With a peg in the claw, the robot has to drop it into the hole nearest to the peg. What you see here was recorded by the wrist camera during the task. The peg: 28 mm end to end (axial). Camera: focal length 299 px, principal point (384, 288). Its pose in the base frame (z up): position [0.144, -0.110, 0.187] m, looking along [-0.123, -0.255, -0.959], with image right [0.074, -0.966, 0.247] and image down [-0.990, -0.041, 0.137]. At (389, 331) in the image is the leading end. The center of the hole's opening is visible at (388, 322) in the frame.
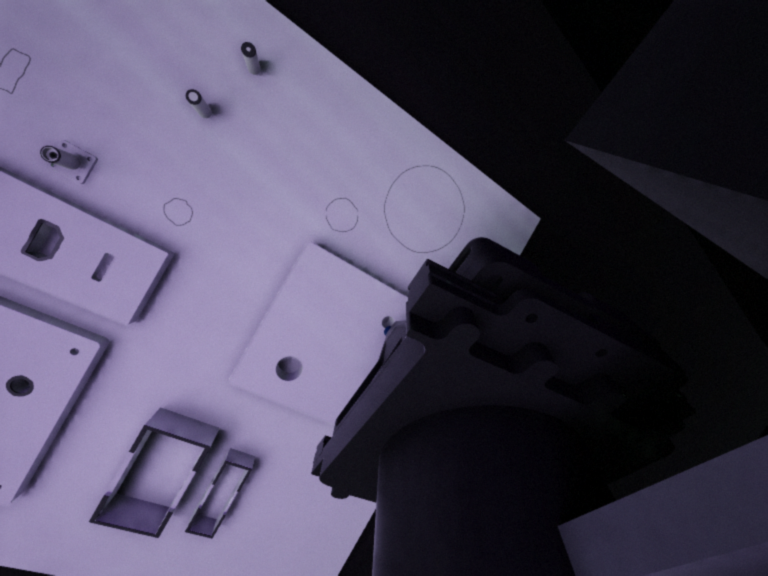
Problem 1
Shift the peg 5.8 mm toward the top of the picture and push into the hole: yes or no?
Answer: No. Tilt the peg's tail end 3° left and 4° toward the bottom of the picture, pivoting on its leading end. Then make that move, and push it straight in.

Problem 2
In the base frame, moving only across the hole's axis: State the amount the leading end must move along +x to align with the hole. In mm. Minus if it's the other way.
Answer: 5.8

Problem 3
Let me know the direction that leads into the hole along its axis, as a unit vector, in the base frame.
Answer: [0.00, 0.00, -1.00]

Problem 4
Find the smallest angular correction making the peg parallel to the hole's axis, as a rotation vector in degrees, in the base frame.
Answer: [-3, -4, 0]

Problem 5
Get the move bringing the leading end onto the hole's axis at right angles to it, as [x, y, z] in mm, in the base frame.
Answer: [5.8, 0.5, 0.0]
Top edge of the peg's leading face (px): (388, 325)
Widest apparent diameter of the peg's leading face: 11 px
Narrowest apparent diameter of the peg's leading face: 10 px
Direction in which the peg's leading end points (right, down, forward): [-0.30, -0.07, 0.95]
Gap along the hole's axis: 2.5 mm
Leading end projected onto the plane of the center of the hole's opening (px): (388, 330)
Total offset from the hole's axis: 5.8 mm
